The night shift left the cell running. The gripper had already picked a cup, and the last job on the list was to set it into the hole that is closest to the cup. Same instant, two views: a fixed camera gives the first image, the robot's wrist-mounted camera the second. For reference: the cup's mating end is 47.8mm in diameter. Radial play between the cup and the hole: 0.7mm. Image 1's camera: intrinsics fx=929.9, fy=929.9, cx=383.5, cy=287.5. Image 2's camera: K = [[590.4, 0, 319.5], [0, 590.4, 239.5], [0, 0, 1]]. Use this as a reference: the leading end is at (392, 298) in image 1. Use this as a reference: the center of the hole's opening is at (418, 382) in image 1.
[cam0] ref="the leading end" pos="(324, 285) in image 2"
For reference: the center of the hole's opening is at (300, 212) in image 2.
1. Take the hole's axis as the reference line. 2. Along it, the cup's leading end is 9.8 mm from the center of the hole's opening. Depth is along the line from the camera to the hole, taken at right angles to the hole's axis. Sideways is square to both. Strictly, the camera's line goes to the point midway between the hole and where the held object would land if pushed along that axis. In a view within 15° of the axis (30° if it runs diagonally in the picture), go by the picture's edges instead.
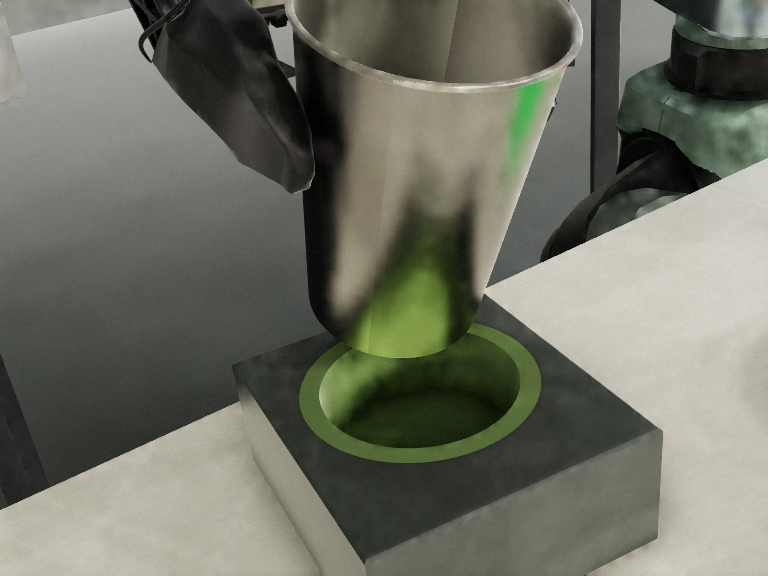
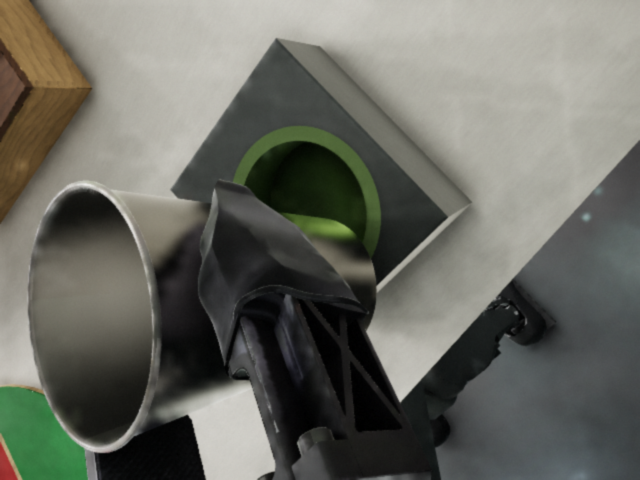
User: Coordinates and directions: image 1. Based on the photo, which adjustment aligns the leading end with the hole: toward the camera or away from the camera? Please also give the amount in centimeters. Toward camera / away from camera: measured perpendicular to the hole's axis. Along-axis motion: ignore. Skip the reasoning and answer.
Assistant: Toward, 2.55 cm
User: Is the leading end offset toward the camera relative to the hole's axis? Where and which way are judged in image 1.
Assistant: No
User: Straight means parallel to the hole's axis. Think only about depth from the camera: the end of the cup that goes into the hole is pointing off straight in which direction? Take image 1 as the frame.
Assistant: Away from the camera
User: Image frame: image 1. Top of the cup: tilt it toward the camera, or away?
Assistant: Away
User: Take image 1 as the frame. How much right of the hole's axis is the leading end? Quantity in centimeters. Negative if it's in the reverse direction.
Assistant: -0.42
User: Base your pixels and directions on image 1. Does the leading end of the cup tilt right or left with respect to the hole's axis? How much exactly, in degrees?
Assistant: Left, 11°
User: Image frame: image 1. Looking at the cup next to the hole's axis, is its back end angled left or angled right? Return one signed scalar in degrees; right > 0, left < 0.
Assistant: 11
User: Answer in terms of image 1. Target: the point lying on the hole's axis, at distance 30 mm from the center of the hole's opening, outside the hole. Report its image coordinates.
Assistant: (407, 276)
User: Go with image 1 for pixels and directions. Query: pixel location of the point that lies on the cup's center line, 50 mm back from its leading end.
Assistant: (415, 139)
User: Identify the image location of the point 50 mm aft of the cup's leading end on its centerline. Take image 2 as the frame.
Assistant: (199, 301)
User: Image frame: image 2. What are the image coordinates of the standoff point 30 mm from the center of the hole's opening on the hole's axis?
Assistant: (252, 228)
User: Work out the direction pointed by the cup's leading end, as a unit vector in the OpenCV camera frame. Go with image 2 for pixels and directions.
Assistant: [0.67, -0.02, 0.74]
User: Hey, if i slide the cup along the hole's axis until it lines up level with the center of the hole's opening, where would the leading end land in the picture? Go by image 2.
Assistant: (337, 278)
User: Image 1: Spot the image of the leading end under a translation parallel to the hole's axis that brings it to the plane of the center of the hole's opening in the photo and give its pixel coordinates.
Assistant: (396, 329)
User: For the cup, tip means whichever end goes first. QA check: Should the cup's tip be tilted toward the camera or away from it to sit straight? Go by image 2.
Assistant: The tip should be tilted 10° away from the camera.
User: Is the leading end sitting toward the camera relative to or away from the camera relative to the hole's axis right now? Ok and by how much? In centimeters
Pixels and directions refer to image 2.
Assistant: Toward, 0.24 cm
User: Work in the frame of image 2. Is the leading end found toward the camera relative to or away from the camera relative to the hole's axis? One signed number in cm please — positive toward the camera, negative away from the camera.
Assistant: 0.24
